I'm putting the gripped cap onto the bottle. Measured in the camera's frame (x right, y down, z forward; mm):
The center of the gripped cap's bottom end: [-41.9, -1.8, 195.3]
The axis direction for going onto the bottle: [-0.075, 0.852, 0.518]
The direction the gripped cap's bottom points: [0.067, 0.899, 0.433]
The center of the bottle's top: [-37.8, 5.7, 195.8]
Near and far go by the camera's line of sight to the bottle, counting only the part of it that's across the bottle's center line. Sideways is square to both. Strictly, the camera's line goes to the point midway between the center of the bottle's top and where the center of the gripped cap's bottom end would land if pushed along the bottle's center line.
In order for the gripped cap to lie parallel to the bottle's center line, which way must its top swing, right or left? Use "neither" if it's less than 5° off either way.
right

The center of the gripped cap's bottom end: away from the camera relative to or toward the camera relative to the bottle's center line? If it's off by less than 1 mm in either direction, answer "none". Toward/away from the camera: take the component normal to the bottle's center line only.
away

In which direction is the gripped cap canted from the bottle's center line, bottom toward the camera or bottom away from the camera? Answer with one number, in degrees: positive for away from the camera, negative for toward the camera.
-7

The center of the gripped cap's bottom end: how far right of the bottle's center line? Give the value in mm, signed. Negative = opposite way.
-4
